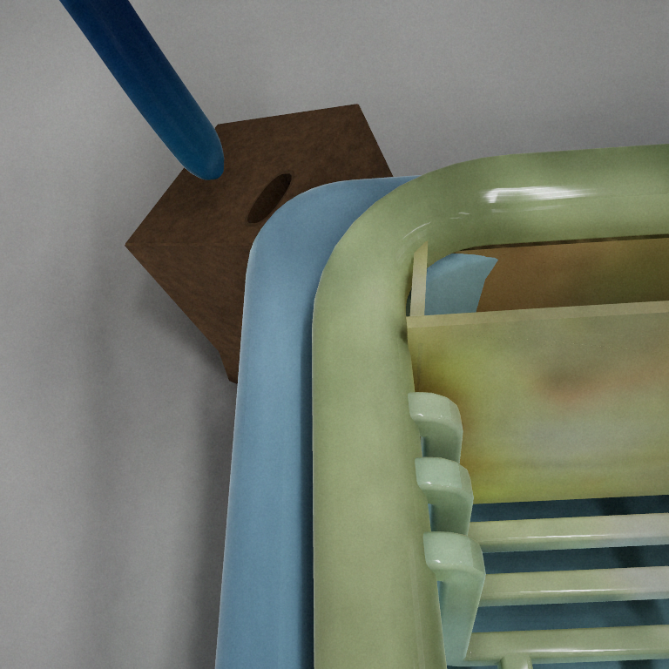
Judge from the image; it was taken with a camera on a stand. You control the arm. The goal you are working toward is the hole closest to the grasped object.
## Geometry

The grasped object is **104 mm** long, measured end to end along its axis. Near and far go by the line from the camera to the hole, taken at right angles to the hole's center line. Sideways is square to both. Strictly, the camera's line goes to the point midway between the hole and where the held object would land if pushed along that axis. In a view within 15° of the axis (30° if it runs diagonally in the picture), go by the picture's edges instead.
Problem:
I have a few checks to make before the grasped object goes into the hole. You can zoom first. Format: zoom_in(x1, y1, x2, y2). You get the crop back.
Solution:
zoom_in(0, 0, 410, 410)
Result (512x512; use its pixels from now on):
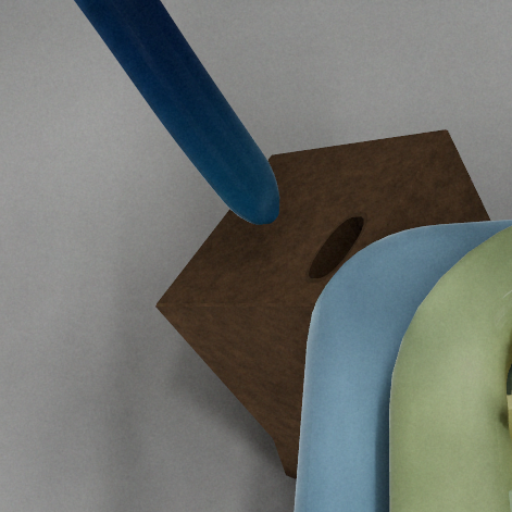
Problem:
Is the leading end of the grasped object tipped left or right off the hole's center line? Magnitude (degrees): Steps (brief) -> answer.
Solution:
Leading end at [272, 218]
30 mm back along its center line: [161, 61]
If it were straight, that would be at [163, 60]
The difference has a component of 1.7 px left
At about 6.8 px/mm, that's 1.7 / 6.8 = 0.2 mm
Its rear end leans asin(0.2 / 30) = 0° that way
=> 0°
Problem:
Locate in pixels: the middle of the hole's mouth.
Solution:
[336, 246]
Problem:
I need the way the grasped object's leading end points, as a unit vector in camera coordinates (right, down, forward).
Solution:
[0.43, 0.61, 0.66]
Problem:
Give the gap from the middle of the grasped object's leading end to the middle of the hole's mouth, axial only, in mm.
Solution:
11.1 mm
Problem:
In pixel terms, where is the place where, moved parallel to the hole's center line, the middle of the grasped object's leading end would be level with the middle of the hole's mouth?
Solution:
[306, 265]
